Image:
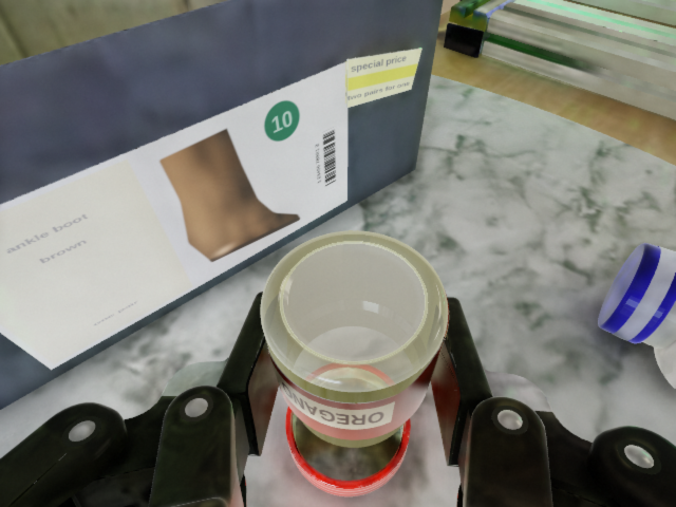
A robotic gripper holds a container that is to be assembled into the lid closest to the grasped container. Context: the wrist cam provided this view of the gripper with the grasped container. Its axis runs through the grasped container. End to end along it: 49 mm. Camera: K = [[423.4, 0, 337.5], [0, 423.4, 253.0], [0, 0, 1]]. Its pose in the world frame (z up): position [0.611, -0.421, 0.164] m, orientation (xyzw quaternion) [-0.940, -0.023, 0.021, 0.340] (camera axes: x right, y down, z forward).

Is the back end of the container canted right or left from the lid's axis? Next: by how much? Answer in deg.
0.3° left
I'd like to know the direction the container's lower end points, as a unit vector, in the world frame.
[0.01, -0.01, -1.00]
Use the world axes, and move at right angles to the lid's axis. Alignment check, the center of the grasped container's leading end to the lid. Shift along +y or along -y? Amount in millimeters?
5 mm -y
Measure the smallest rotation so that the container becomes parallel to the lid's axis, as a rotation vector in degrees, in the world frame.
[0, 0, 0]
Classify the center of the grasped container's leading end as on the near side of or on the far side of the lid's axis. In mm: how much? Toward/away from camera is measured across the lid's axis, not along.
5 mm to the far side
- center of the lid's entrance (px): (347, 418)
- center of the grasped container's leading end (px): (353, 381)
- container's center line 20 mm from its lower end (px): (353, 352)
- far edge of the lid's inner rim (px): (347, 363)
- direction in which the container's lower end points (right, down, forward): [0.03, 0.64, 0.76]
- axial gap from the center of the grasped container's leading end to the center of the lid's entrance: 21 mm
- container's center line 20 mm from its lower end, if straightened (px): (353, 352)
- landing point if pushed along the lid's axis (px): (352, 404)
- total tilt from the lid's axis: 0.5°
